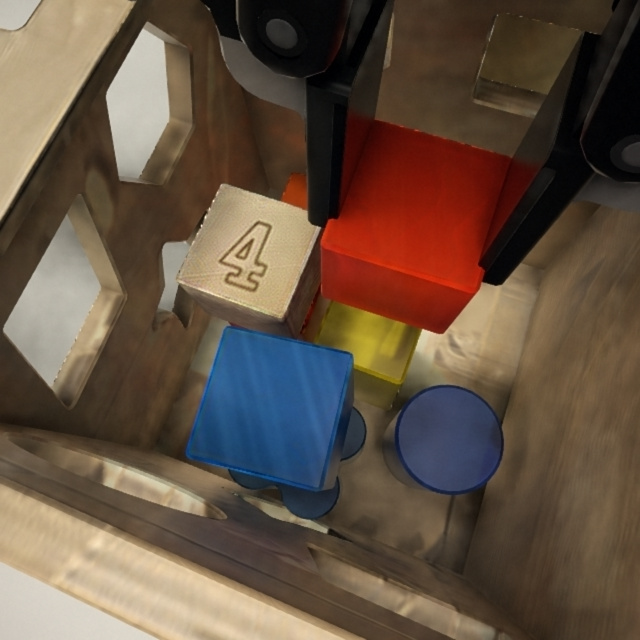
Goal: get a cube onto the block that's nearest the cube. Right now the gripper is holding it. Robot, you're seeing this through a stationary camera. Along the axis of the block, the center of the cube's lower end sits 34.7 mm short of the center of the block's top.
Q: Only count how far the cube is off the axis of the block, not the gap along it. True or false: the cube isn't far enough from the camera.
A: False
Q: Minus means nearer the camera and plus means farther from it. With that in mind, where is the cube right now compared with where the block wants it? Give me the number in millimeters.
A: +5.1 mm
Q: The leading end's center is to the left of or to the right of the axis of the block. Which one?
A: Right
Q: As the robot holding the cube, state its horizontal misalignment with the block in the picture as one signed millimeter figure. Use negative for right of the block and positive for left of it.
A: -4.3 mm
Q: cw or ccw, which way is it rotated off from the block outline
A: ccw
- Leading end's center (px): (399, 260)
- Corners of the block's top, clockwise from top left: (344, 265), (434, 296), (402, 385), (308, 350)
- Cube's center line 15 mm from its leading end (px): (409, 230)
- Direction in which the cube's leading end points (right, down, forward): [0.01, 0.30, 0.96]
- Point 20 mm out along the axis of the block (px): (374, 300)
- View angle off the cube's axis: 25 degrees
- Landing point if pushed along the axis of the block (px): (389, 309)
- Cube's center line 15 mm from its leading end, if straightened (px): (405, 230)
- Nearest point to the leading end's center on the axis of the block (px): (377, 278)
